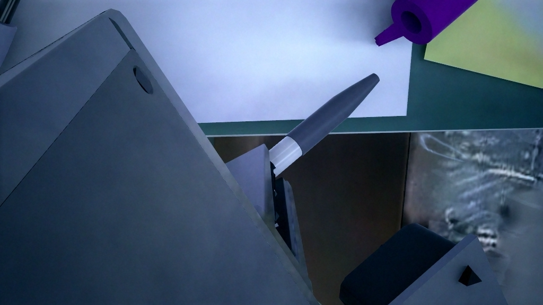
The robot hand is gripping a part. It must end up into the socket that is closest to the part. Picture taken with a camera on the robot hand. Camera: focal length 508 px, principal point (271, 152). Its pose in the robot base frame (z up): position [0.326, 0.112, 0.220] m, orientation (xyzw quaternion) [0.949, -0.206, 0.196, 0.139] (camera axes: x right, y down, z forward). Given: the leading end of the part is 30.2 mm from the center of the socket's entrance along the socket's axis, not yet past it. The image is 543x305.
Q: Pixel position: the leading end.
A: (376, 77)
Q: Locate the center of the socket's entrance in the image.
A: (411, 22)
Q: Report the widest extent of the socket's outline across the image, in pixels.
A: 27 px
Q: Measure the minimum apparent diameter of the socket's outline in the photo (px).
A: 16 px
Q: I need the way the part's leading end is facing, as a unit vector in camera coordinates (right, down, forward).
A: [0.74, -0.61, 0.29]
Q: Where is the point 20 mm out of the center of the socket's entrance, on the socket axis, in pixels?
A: (379, 48)
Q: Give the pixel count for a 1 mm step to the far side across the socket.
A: 1.3
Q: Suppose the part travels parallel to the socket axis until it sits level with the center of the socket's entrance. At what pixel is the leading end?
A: (423, 37)
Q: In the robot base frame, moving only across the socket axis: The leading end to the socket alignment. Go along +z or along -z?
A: -z
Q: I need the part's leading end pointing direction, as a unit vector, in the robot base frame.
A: [0.98, 0.18, -0.06]
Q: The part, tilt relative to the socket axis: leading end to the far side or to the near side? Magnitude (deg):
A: Far side, 4 degrees
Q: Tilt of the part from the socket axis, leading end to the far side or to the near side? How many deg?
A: Far side, 4 degrees
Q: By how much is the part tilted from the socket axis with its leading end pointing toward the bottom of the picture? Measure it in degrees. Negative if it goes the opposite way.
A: 1
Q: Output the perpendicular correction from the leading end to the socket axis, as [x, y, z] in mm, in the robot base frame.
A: [-1.7, 7.6, -3.5]
